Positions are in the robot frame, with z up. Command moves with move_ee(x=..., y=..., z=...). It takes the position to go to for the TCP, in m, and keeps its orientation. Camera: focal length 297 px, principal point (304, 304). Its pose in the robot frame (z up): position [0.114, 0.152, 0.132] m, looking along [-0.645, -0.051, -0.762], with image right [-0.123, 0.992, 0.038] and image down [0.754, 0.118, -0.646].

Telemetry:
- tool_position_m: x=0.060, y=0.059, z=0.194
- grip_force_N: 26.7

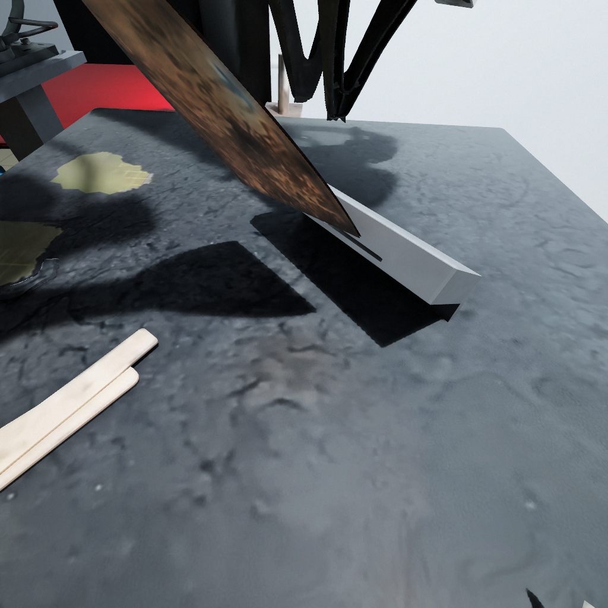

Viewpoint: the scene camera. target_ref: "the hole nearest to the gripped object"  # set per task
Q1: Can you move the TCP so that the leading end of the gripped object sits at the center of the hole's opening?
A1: move_ee(x=0.053, y=0.071, z=0.186)
